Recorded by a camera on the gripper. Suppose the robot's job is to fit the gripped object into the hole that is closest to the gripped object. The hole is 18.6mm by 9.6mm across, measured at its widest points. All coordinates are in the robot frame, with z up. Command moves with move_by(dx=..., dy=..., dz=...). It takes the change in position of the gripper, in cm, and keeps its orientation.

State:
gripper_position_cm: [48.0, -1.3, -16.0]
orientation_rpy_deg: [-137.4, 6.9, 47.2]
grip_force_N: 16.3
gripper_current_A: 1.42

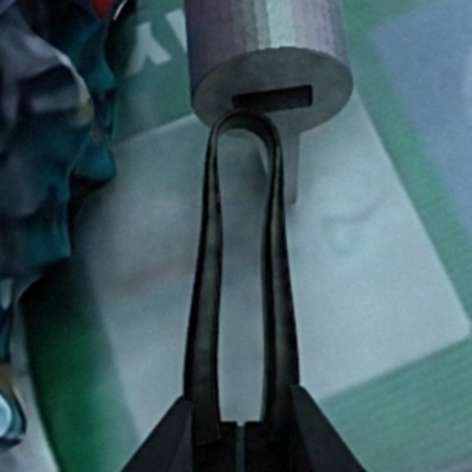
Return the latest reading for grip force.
16.3 N

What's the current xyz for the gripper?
[48.0, -1.3, -16.0]
